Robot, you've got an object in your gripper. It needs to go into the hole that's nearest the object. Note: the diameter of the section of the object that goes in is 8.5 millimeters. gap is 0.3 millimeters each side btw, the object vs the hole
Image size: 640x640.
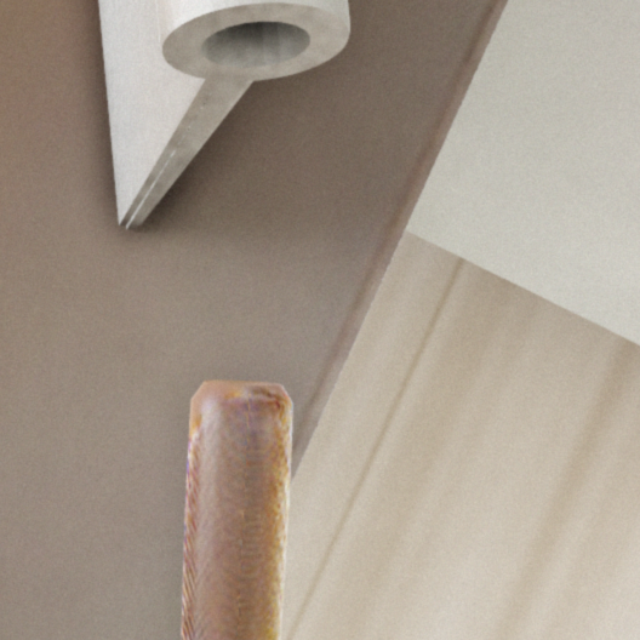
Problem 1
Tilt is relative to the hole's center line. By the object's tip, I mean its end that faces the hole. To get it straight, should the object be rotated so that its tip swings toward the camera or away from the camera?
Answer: Away from the camera
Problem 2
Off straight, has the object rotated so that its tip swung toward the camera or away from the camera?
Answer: Toward the camera
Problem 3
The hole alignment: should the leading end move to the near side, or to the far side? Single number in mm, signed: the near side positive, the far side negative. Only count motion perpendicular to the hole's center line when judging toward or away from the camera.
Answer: -0.4
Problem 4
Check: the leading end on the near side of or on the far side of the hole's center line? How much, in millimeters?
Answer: Near side, 0.4 mm
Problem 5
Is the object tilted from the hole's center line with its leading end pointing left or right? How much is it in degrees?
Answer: Right, 8°
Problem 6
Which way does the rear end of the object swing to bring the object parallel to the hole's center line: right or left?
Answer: Right
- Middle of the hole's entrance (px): [255, 45]
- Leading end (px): [243, 382]
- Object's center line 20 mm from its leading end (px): [232, 621]
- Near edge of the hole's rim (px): [254, 21]
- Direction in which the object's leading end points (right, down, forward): [0.05, -0.99, -0.10]
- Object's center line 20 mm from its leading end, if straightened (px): [266, 627]
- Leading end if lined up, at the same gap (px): [287, 379]
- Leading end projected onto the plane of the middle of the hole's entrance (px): [211, 48]
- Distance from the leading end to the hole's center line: 3.7 mm
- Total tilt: 11°
